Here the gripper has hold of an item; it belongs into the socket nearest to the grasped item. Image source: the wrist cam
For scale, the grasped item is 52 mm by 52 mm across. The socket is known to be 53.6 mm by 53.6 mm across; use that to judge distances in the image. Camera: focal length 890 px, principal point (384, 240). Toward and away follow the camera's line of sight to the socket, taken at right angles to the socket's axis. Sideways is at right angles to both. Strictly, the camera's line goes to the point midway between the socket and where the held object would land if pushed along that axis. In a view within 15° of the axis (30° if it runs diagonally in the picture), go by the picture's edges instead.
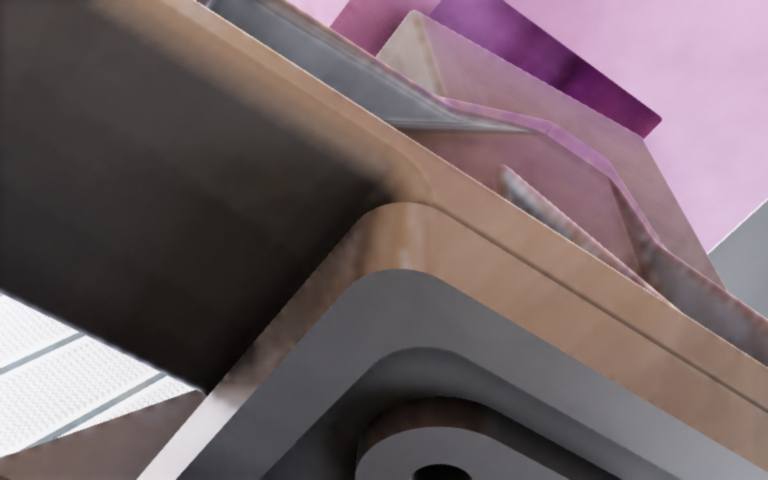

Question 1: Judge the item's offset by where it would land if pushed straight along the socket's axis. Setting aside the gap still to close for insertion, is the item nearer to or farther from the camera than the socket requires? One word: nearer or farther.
nearer
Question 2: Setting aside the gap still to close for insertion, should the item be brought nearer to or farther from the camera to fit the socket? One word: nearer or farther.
farther
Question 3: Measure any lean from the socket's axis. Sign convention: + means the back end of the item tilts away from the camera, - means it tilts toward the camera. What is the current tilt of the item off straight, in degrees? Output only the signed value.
+3
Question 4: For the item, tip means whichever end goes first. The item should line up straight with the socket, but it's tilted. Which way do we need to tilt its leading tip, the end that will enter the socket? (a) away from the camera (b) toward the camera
a
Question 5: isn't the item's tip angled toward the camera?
yes
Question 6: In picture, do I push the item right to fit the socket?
Yes
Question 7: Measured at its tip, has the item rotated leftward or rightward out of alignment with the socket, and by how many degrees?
Rightward, 6°
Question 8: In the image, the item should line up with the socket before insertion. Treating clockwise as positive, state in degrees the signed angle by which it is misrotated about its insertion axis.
-5°
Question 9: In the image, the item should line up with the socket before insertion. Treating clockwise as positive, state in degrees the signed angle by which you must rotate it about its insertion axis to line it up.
+5°
